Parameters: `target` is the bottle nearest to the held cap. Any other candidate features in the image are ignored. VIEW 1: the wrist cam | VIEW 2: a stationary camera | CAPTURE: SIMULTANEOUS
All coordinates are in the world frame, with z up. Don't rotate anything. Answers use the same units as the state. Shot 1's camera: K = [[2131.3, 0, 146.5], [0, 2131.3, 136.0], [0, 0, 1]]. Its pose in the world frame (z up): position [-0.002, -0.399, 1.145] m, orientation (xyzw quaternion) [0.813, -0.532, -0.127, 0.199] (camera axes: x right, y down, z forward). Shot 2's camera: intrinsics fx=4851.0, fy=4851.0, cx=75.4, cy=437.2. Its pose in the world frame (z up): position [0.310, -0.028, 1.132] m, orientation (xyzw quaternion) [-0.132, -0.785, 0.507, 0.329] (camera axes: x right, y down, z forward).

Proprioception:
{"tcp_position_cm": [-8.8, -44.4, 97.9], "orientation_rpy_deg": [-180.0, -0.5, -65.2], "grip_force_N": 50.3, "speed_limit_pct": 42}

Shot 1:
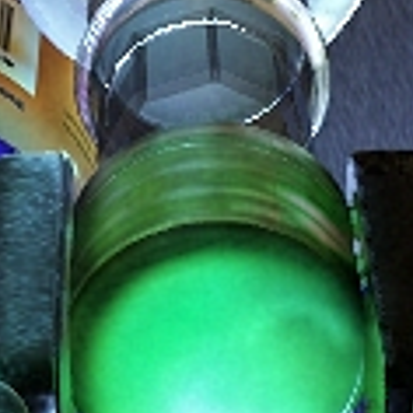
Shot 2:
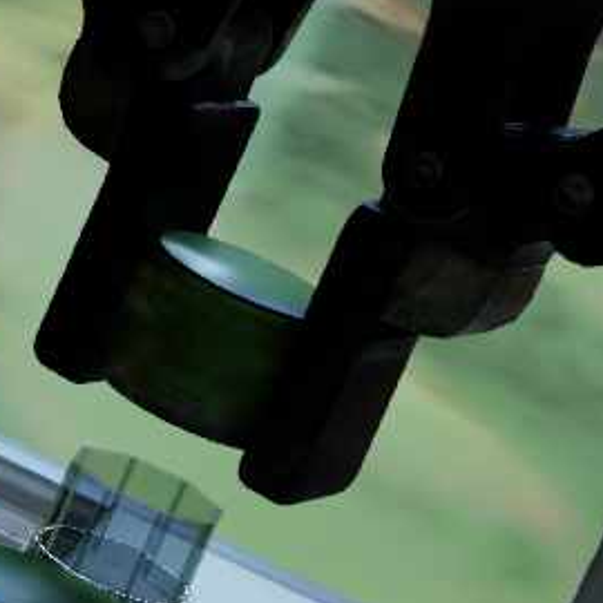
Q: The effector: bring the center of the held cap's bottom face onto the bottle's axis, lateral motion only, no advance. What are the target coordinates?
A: [-8.6, -44.3, 97.9]
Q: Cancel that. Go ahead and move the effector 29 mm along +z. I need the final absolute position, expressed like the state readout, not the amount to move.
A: [-8.8, -44.4, 100.8]
